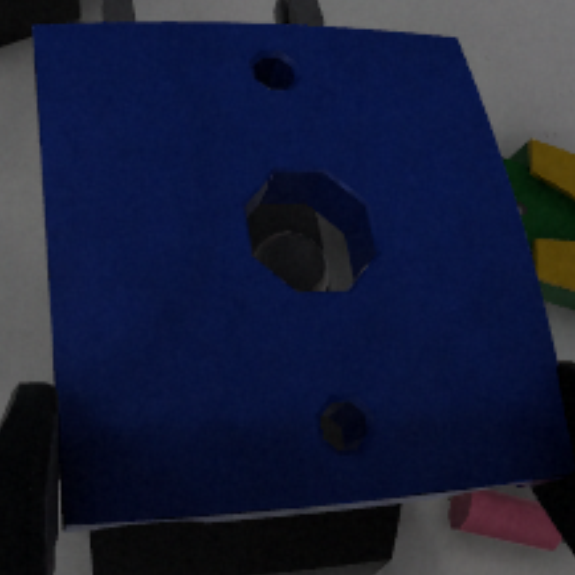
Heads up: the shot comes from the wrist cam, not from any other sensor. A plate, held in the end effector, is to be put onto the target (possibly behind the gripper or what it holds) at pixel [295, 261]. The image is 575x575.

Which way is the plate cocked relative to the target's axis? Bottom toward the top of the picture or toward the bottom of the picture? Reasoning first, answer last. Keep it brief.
Bottom at (292,258)
10 mm back along its center line: (308,234)
If it were straight, that would be at (304,237)
The difference has a component of 3.8 px toward the top of the picture
At about 5.56 px/mm, that's 3.8 / 5.56 = 0.7 mm
Its tail end leans asin(0.7 / 10) = 4° that way, so its bottom points toward the bottom of the picture
=> Down
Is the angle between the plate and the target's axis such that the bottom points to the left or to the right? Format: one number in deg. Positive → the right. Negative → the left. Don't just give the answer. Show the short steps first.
Bottom at (292,258)
10 mm back along its center line: (308,234)
If it were straight, that would be at (304,237)
The difference has a component of 4.4 px to the right
At about 5.66 px/mm, that's 4.4 / 5.66 = 0.8 mm
Its tail end leans asin(0.8 / 10) = 5° that way, so its bottom points to the left
=> -5
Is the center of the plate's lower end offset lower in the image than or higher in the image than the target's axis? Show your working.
Bottom at (292,258), target at (295,261)
Gap along the axis ≈ 11.2 mm
Pushed straight on, it lands at (279,279)
Its miss has a component of 17.6 px toward the bottom of the picture
Scale that way ≈ 4.89 px/mm
Offset = 17.6 / 4.89 = 3.6 mm
=> Lower
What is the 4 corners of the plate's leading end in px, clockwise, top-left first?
(34,64), (435,71), (540,485), (62,532)
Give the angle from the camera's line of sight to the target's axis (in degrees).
25
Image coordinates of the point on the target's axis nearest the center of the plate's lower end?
(308,240)
